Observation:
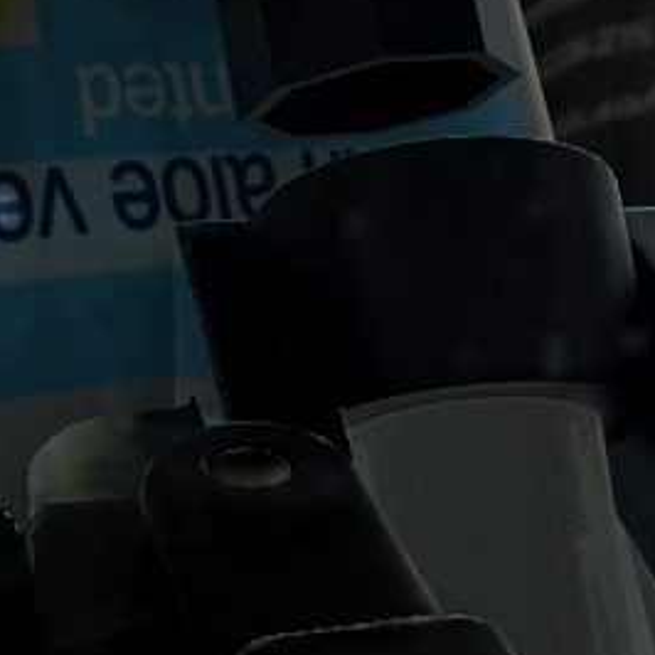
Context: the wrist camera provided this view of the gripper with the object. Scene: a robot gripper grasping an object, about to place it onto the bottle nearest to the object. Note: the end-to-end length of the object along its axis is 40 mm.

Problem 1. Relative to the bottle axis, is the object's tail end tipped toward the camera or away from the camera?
toward
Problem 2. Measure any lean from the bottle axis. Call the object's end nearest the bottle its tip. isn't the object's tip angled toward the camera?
no
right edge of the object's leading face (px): [615, 176]
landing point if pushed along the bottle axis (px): [407, 94]
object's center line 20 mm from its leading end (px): [474, 474]
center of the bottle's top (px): [379, 99]
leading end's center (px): [430, 201]
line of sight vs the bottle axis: 74°
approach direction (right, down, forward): [-0.13, -0.93, 0.35]
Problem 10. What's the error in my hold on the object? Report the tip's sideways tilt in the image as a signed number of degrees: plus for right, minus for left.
3°
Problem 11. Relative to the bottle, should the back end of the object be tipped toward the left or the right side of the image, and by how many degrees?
Toward the right side, 3 degrees
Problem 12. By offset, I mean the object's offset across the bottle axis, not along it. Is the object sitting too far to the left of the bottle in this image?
No
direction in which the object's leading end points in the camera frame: [-0.04, -0.89, 0.46]
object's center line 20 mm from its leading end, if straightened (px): [491, 479]
